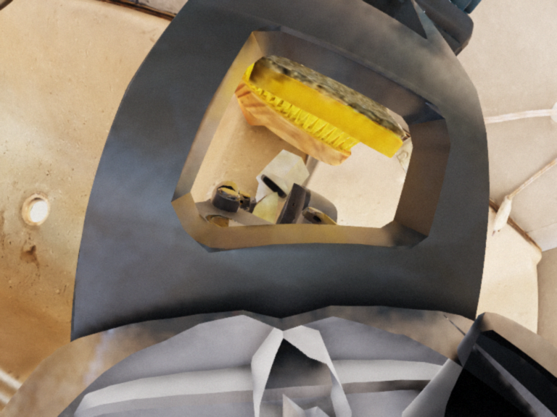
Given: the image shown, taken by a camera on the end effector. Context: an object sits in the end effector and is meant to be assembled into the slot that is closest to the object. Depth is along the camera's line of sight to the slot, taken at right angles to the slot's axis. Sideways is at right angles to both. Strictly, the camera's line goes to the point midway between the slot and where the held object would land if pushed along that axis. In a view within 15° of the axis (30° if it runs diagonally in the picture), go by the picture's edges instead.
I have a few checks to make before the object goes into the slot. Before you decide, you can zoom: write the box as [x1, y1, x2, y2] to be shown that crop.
[220, 160, 320, 260]
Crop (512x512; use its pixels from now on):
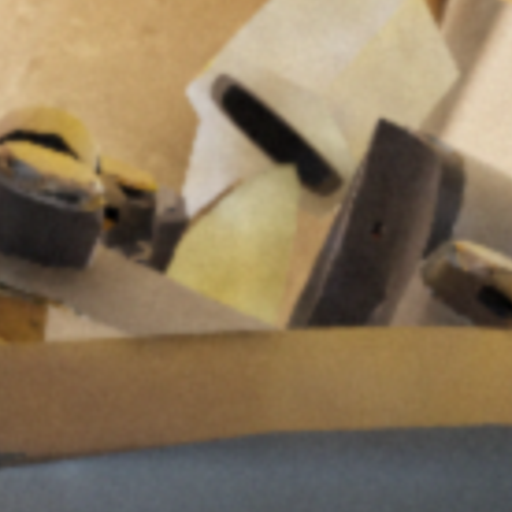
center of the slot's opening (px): (274, 137)
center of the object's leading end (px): (290, 163)
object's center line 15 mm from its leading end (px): (236, 258)
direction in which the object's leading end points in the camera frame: [0.46, -0.83, 0.32]
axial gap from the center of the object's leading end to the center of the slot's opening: 0.4 mm
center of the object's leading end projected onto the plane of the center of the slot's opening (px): (292, 161)
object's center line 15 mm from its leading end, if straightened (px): (224, 240)
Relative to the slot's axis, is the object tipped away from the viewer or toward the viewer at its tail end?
away
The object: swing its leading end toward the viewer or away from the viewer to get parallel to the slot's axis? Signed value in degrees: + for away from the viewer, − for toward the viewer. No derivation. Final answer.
10
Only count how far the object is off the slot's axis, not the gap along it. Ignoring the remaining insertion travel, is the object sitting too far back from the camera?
Yes.
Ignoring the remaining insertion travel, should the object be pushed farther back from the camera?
No.
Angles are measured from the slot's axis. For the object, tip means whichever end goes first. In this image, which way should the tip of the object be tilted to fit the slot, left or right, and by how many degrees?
Right, 11 degrees
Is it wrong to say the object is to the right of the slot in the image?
No
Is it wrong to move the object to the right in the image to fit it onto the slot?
Yes
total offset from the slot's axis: 4.2 mm
